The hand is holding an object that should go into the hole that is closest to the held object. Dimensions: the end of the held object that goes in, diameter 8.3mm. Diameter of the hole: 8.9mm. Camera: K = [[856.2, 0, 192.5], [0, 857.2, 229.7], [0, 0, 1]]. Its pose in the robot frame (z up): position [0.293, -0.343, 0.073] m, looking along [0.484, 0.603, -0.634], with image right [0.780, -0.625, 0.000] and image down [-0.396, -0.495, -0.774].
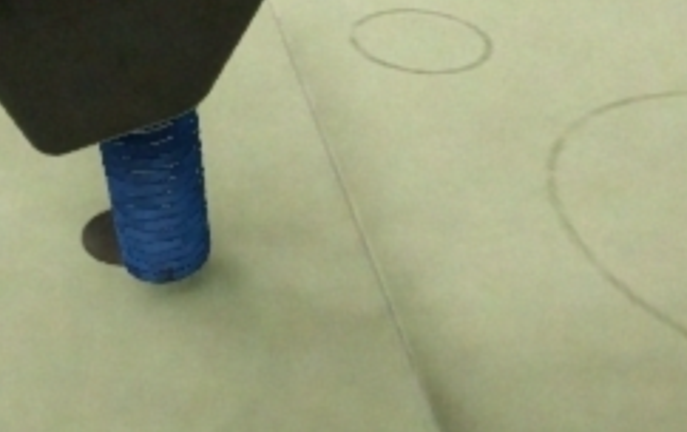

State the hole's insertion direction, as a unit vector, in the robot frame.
[0.00, 0.00, -1.00]

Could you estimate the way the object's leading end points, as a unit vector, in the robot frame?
[0.12, 0.01, -0.99]

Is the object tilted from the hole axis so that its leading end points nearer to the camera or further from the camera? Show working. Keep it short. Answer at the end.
If it were straight, the object would be seen about 49° from end-on
It's seen about 45° from end-on
Its upper end leans 49 - 45 = 4° nearer to the camera, so its leading end points further from the camera
=> further

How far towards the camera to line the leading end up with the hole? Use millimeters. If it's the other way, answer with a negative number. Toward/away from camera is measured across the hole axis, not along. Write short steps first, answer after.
Leading end at (166, 251), hole at (128, 233)
Gap along the axis ≈ 1.5 mm
Pushed straight in, it lands at (166, 263)
Its miss has a component of 31.8 px nearer to the camera
Scale that way ≈ 6.86 px/mm
Offset = 31.8 / 6.86 = 4.6 mm
=> -4.6

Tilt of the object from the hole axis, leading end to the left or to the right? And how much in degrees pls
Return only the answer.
right, 5°

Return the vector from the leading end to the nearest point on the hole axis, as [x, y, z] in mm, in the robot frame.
[-0.2, 5.8, 0.0]

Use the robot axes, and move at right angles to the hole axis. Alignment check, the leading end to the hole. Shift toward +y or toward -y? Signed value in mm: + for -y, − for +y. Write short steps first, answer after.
Move to the right ≈ -3.4 mm, along [0.82, -0.57, 0.00]
Move further from the camera ≈ 4.6 mm, along [0.57, 0.82, 0.00]
y: -3.4 × -0.57 + 4.6 × 0.82 = 5.7 mm
=> -5.7
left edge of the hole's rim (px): (81, 235)
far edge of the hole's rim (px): (128, 205)
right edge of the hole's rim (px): (175, 231)
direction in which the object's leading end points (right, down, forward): [0.09, 0.71, 0.70]
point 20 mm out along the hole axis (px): (117, 45)
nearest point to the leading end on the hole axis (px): (128, 221)
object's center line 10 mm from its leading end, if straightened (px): (164, 161)
